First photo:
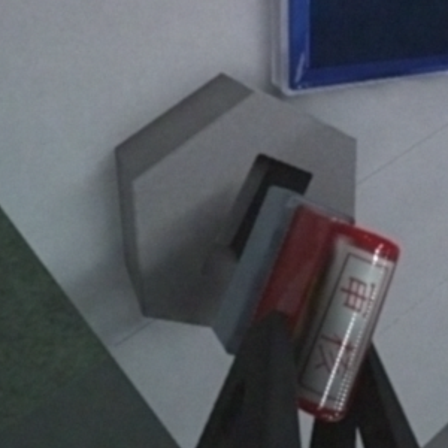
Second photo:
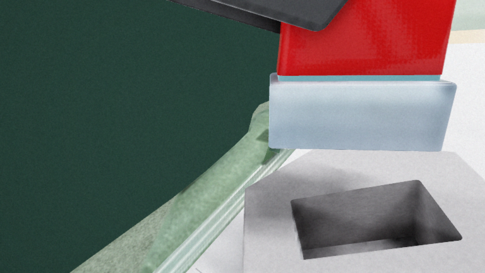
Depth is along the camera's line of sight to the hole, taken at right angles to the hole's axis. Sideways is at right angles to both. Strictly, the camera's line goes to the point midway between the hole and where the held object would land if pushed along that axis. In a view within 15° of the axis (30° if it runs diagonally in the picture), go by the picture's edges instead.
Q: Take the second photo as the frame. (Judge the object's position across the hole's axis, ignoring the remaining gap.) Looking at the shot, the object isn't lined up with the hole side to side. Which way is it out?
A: Left
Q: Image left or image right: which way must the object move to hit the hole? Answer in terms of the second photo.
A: Image right
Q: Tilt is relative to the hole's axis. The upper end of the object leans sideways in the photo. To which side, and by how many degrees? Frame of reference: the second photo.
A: Right, 10°
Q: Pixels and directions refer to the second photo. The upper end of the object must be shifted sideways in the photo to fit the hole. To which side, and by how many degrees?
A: Left, 10°
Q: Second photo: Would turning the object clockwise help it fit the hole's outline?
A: No.
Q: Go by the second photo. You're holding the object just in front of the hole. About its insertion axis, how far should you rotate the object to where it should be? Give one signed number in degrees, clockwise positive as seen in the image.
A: -2°
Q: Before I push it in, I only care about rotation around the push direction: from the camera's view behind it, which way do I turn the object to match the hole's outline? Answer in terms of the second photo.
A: Counterclockwise
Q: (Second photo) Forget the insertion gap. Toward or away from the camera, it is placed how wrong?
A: Too far away from the camera
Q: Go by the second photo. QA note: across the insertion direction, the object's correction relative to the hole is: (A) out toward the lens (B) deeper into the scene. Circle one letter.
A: A
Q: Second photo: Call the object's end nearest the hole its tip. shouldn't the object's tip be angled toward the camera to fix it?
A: no
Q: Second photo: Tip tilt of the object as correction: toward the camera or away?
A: As correction, the tip should be tilted 16° away from the camera.
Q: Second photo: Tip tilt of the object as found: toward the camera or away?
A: As found, the tip is tilted 16° toward the camera.
